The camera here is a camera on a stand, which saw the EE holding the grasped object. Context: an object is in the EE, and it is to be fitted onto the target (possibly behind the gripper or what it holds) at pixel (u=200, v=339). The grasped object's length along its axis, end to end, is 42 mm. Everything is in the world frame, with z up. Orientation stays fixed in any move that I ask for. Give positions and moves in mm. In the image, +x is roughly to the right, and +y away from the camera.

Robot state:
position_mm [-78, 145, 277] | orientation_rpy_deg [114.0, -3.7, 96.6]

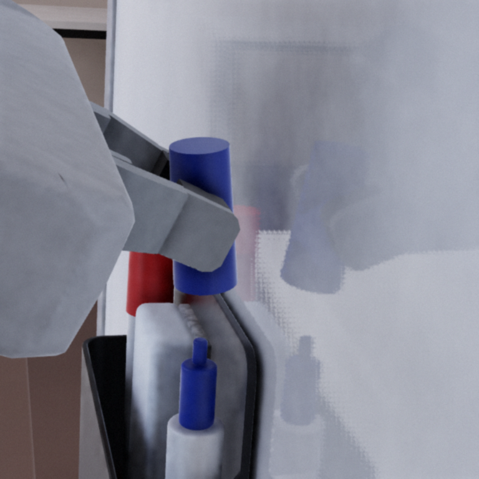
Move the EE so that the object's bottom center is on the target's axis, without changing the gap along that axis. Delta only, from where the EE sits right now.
[0, 0, 0]
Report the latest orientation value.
[114.0, -3.7, 96.6]
